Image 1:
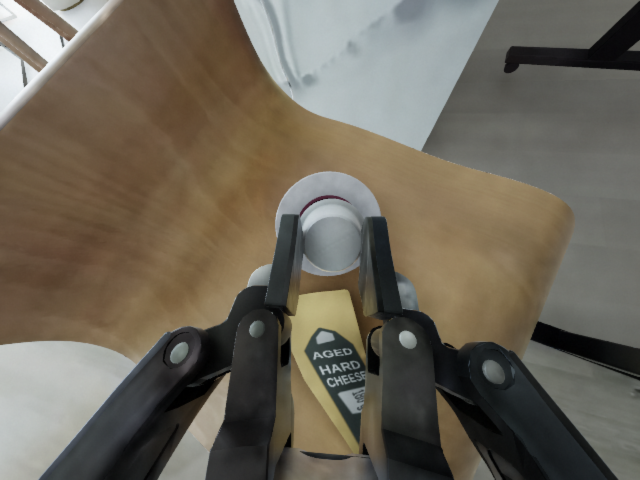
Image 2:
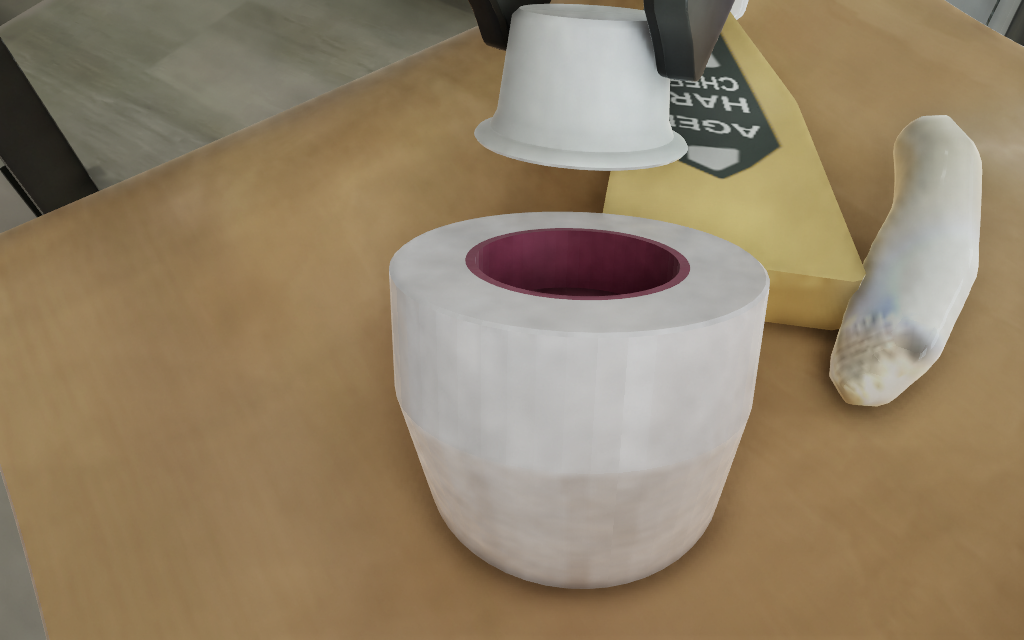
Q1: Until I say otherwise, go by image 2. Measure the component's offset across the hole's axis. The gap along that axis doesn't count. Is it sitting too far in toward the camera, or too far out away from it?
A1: Too far in toward the camera
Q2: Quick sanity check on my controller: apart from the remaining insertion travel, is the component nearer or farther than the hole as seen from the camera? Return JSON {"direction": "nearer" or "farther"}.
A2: {"direction": "nearer"}
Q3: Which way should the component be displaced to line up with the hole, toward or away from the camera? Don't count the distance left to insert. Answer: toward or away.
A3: away
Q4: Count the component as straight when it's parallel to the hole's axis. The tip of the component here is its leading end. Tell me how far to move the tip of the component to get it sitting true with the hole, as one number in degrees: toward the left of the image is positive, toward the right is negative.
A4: -3°
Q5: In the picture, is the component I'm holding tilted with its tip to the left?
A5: Yes
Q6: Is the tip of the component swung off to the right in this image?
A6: No.
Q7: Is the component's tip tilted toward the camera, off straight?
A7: No.
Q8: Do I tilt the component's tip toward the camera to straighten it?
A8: Yes.
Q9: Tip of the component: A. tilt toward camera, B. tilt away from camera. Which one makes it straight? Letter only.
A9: A
